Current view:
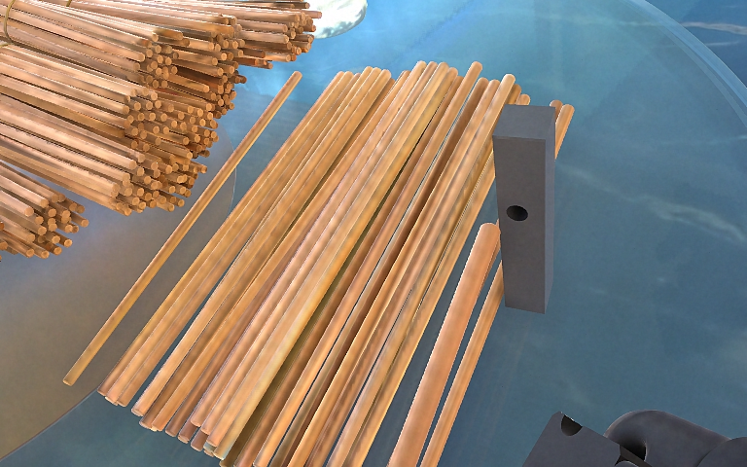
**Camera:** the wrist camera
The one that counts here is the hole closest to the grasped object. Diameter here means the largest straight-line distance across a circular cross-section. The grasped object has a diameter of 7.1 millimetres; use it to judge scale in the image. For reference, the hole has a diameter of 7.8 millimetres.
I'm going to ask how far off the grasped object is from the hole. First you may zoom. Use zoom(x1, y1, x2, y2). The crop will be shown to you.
zoom(450, 180, 580, 310)
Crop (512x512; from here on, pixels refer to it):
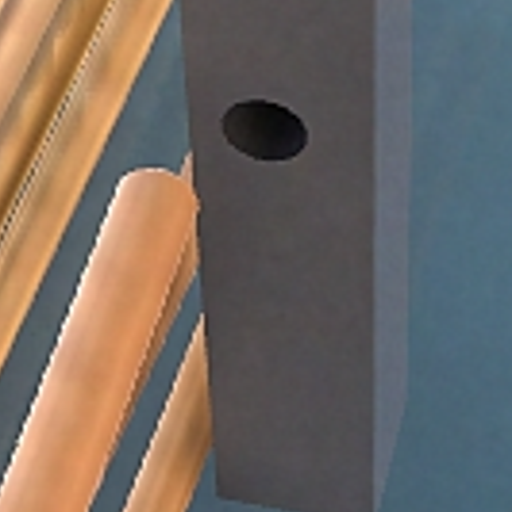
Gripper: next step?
Move the grasped object 6.9 mm right and 2.5 mm to the far side. Then guide it straight in.
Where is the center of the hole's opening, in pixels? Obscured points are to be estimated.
[264, 131]
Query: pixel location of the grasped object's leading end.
[159, 194]
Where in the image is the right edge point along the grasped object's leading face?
[199, 207]
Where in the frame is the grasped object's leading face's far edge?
[151, 219]
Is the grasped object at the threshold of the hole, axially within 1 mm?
no
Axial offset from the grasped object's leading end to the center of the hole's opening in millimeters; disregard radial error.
13.4 mm
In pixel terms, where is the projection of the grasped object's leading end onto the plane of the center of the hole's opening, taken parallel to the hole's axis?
[196, 89]
